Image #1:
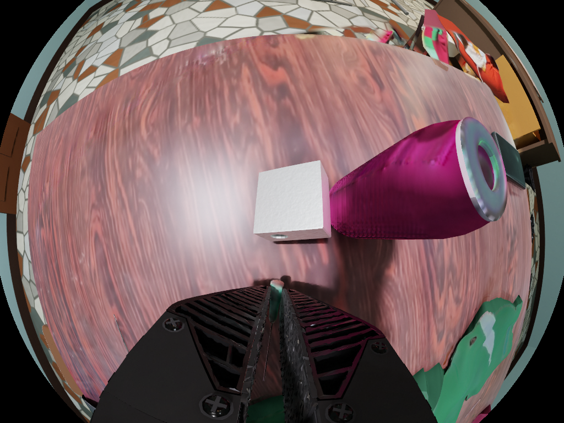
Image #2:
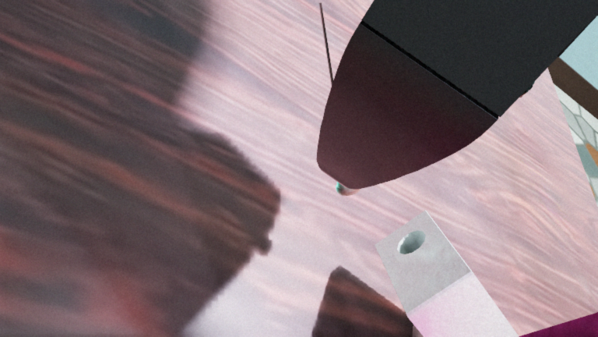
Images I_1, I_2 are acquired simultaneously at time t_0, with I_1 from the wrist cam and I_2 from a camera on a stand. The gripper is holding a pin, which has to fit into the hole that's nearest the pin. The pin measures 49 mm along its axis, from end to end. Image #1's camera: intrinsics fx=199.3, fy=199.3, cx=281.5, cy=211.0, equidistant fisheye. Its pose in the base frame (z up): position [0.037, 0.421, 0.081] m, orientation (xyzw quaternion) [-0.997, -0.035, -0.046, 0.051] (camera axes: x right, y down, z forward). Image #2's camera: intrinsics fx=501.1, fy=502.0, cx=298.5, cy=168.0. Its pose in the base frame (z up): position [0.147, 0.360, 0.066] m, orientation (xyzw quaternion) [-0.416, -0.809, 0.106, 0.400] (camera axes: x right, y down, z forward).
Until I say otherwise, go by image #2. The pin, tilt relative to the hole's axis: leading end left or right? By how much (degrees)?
left, 25°
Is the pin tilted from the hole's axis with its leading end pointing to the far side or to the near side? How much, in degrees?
far side, 10°
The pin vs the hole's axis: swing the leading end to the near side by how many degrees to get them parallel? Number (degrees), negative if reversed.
+10
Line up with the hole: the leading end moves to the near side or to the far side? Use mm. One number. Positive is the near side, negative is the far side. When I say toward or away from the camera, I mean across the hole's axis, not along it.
+2.7
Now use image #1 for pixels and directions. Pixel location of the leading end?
[277, 282]
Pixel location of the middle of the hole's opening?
[279, 236]
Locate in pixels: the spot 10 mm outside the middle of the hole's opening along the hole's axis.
[278, 256]
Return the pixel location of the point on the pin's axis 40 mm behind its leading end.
[267, 362]
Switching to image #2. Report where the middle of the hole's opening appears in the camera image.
[411, 242]
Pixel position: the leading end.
[348, 188]
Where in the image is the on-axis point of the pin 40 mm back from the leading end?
[326, 42]
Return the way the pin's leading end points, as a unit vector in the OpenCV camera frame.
[0.18, 0.87, 0.47]
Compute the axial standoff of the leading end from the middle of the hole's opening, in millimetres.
23.1 mm
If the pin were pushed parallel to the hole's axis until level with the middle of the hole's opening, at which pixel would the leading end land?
[394, 247]
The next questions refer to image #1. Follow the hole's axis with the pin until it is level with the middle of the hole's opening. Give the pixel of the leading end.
[279, 238]
